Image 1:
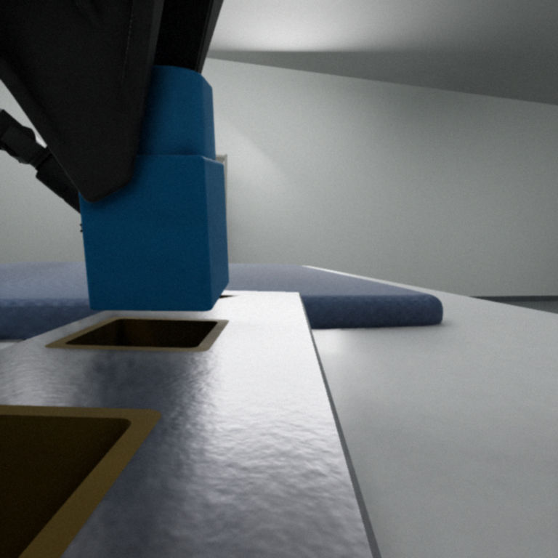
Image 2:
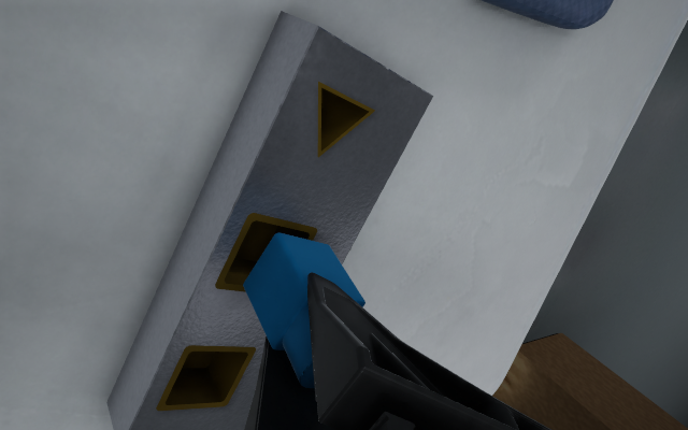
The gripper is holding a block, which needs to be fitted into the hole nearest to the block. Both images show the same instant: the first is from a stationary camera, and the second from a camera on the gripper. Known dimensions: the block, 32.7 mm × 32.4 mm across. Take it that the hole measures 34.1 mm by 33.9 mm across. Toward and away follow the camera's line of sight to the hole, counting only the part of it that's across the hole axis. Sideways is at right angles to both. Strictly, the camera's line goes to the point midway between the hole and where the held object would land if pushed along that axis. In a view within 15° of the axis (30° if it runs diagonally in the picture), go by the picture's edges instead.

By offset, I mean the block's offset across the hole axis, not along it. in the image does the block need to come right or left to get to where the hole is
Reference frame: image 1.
left

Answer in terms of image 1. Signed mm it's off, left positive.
-5 mm

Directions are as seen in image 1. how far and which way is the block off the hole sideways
5 mm right

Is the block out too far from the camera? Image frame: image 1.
Yes

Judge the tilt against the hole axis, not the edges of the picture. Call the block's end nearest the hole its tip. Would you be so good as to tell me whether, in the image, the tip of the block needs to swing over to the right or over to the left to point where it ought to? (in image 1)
It needs to swing 4° over to the left.

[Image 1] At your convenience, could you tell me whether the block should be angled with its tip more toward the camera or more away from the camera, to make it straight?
Toward

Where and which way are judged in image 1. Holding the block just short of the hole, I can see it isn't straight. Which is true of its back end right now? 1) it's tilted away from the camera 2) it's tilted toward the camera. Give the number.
2
